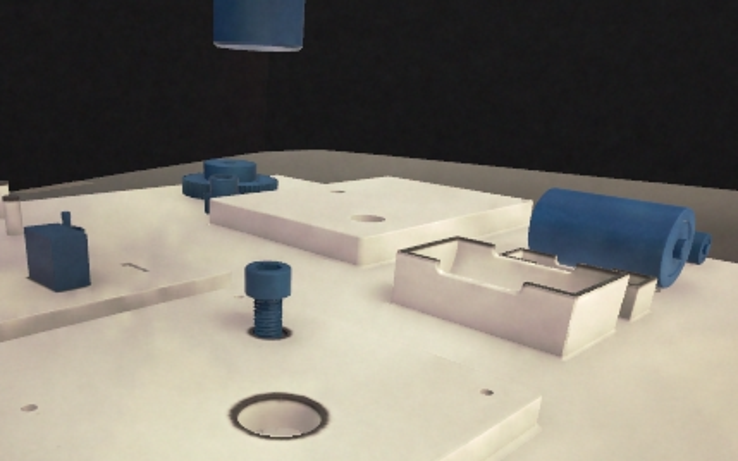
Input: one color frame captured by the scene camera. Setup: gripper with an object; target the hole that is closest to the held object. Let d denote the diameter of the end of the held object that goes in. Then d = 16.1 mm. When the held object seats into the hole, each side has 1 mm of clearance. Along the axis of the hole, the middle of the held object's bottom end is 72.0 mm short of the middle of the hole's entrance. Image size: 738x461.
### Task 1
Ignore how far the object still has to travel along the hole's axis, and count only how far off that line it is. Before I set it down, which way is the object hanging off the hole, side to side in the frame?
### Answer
Left
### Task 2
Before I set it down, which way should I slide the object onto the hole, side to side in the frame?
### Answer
Right
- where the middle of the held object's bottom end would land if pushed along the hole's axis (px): (254, 407)
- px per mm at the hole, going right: 4.6
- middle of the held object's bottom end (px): (258, 49)
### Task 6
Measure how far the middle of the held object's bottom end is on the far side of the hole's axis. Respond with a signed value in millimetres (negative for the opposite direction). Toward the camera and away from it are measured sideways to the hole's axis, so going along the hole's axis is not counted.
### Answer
3
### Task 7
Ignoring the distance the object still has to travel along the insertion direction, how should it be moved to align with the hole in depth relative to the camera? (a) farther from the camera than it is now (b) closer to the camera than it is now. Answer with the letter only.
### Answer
b
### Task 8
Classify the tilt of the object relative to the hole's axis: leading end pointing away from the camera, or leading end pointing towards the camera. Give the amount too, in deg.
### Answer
0°
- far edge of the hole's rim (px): (279, 395)
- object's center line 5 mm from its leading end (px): (259, 18)
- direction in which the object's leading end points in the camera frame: [-0.06, 0.93, 0.37]
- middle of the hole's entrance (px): (279, 414)
